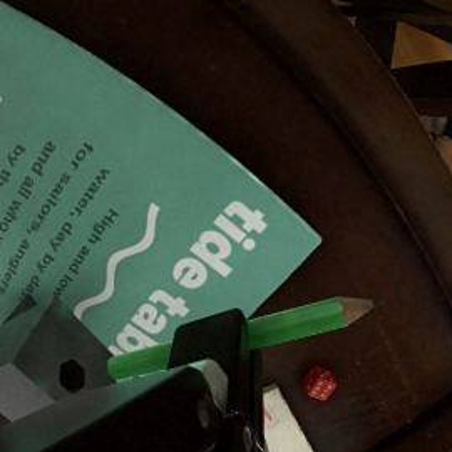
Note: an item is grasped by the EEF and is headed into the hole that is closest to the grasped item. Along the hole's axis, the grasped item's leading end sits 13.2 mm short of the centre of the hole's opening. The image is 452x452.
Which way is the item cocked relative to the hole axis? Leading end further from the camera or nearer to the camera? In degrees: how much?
9° nearer
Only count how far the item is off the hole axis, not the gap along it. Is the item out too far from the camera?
Yes
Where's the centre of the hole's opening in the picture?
(72, 376)
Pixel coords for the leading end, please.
(114, 368)
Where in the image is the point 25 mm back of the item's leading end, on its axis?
(176, 353)
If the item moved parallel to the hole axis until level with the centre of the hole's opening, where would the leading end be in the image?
(91, 374)
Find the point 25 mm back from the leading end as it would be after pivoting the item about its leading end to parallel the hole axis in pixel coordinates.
(169, 355)
